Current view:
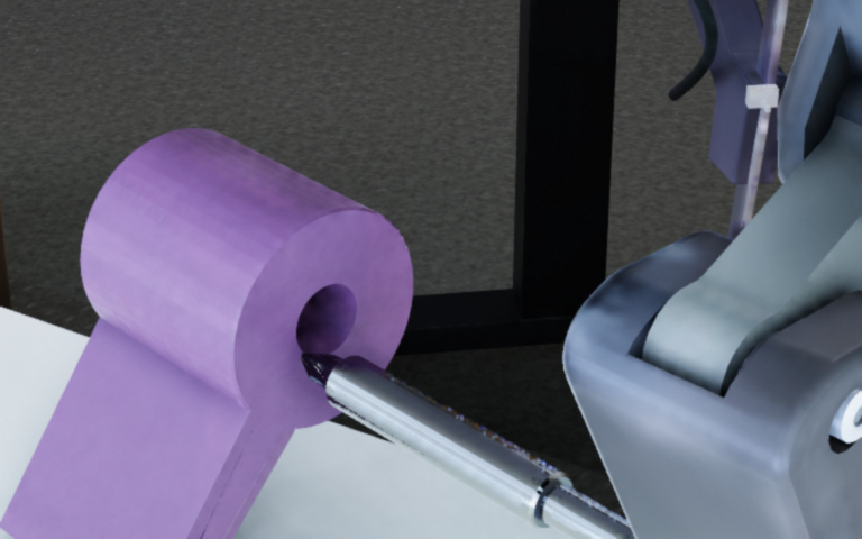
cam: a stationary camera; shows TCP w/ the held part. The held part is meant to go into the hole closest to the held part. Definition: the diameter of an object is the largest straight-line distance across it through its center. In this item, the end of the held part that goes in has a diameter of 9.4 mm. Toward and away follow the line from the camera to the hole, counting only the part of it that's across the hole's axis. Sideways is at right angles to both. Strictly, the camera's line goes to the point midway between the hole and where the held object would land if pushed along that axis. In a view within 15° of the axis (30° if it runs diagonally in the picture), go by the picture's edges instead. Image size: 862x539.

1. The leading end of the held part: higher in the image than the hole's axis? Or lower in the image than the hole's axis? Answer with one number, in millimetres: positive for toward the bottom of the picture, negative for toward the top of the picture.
7.1
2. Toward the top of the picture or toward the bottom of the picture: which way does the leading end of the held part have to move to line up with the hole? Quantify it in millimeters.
7.1 mm up
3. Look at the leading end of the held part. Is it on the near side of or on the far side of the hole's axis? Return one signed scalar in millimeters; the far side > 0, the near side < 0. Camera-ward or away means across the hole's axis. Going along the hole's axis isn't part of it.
-1.7
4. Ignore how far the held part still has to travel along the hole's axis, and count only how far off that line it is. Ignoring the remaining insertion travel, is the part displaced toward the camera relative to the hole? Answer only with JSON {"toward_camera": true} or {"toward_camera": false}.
{"toward_camera": true}
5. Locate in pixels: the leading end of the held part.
(302, 355)
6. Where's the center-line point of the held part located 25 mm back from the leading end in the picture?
(402, 413)
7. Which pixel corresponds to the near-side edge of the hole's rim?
(303, 307)
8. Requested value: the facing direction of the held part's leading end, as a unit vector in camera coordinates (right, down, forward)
[-0.68, -0.35, 0.64]
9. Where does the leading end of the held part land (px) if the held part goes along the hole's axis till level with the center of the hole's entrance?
(300, 353)
